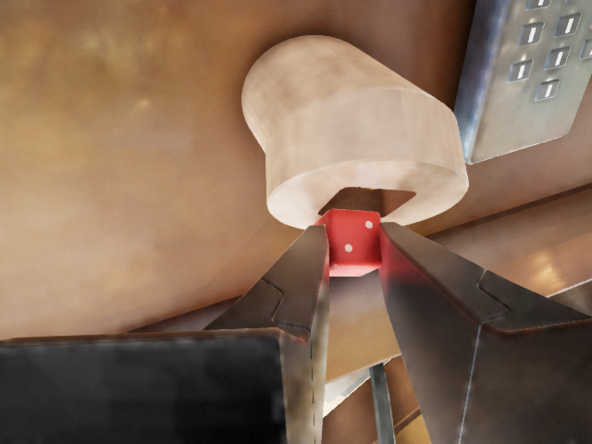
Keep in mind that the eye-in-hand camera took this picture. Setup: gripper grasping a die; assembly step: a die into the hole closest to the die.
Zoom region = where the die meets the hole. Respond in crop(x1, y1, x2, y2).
crop(250, 120, 500, 370)
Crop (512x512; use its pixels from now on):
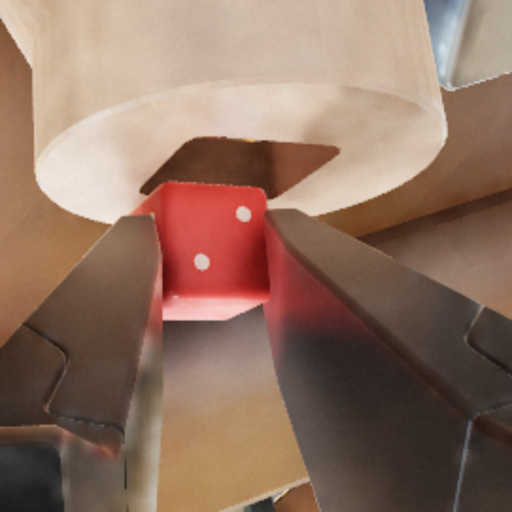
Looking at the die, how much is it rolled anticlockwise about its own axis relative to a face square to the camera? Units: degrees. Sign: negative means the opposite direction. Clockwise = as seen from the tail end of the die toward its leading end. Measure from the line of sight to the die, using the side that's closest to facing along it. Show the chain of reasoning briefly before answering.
Across its leading end, its midline runs from x=140, y=196 to x=243, y=202
Square to the camera, that would run from x=137, y=204 to x=249, y=194
So it's rolled about 26° clockwise
Answer: -26
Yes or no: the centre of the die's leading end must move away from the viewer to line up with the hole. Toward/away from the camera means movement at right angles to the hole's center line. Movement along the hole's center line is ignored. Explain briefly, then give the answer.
Leading end at x=193, y=199, hole at x=235, y=172
Gap along the axis ≈ 0.7 mm
Pushed straight in, it lands at x=192, y=193
Its miss has a component of 17.3 px away from the viewer
Scale that way ≈ 2.75 px/mm
Offset = 17.3 / 2.75 = 6.3 mm
Answer: no
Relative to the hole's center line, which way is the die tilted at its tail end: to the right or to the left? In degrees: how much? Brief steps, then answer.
Leading end at x=193, y=199
10 mm back along its center line: x=199, y=277
If it were straight, that would be at x=199, y=277
The difference has a component of 0.1 px to the right
At about 8.27 px/mm, that's 0.1 / 8.27 = 0.0 mm
Its tail end leans asin(0.0 / 10) = 0° that way
Answer: 0°
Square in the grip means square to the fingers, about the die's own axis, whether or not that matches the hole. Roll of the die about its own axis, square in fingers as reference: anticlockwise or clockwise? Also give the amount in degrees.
clockwise, 20°
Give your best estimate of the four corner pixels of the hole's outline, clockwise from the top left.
x=191, y=134, x=350, y=146, x=270, y=202, x=133, y=195
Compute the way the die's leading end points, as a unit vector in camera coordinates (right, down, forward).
[-0.05, -0.95, 0.31]
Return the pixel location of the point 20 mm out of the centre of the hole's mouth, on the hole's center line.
x=253, y=341
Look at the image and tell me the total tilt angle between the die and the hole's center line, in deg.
0°
